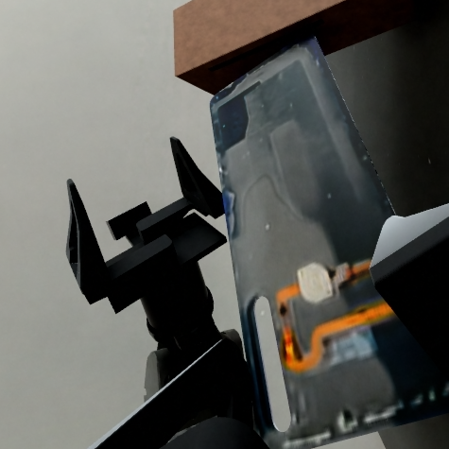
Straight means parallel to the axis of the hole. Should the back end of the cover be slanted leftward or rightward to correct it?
It should be slanted leftward.
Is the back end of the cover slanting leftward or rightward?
It slants rightward.
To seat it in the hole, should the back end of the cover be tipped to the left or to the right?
left
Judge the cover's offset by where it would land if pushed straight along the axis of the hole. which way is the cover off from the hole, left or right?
left
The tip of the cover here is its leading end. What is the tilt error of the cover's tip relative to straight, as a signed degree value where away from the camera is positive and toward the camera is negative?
+18°
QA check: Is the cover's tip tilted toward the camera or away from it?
The tip is tilted 18° away from the camera.
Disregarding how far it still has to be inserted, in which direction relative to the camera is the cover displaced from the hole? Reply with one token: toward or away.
away
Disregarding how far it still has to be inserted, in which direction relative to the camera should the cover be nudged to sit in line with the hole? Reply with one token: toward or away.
toward
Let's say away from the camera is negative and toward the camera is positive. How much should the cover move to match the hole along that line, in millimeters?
+3 mm
